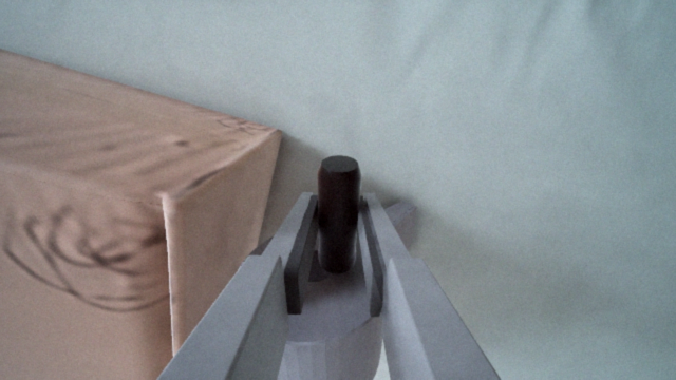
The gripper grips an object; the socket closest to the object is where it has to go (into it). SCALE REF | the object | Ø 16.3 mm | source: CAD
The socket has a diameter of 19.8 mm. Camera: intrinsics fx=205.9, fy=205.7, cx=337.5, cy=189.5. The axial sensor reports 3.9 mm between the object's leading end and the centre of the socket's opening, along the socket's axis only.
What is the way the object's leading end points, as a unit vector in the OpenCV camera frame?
[-0.02, 0.83, 0.56]

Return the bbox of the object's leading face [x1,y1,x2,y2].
[318, 243, 355, 273]

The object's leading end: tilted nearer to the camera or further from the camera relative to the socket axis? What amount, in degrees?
Further, 11.3°

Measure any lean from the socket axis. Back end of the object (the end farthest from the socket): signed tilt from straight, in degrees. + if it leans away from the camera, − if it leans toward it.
-11.3°

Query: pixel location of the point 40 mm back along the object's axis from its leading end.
[339, 181]

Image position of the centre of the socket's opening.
[314, 264]

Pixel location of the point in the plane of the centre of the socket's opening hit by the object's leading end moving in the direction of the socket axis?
[336, 264]

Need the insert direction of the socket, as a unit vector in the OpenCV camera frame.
[-0.01, 0.92, 0.38]

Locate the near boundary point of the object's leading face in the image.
[338, 274]

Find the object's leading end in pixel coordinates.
[337, 257]
